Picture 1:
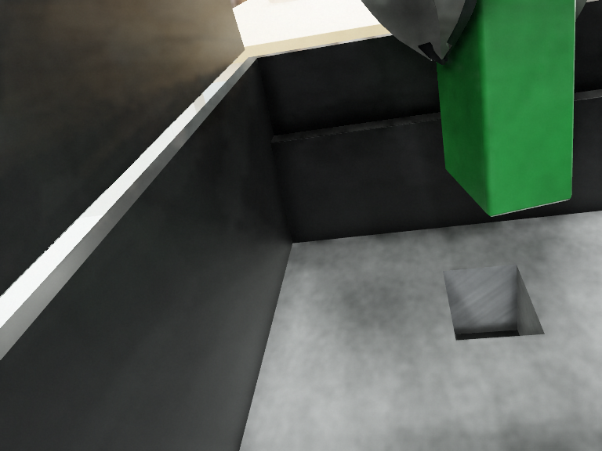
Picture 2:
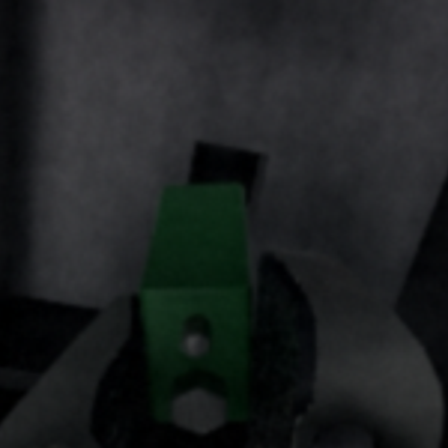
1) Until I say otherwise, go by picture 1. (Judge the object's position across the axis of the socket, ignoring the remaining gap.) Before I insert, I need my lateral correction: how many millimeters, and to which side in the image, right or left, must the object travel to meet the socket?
4.5 mm, left
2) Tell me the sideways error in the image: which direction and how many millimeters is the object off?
Right, 4.5 mm
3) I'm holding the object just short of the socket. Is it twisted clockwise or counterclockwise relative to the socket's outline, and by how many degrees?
Counterclockwise, 12 degrees.
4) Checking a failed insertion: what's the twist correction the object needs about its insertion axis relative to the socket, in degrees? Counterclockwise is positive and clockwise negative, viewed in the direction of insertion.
-12°
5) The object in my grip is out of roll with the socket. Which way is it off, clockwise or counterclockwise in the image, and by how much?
Counterclockwise, by 12°.
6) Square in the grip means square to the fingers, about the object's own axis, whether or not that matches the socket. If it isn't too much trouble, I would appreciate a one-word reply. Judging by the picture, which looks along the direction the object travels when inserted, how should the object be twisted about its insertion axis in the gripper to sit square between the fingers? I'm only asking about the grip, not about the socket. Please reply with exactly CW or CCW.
CW
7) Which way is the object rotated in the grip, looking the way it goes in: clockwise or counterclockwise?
counterclockwise
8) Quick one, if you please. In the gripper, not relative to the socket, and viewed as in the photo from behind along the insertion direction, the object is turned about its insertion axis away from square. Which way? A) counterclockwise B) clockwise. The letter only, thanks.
A
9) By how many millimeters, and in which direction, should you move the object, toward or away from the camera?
1.4 mm away from the camera
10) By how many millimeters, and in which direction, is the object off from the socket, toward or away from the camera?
1.4 mm toward the camera
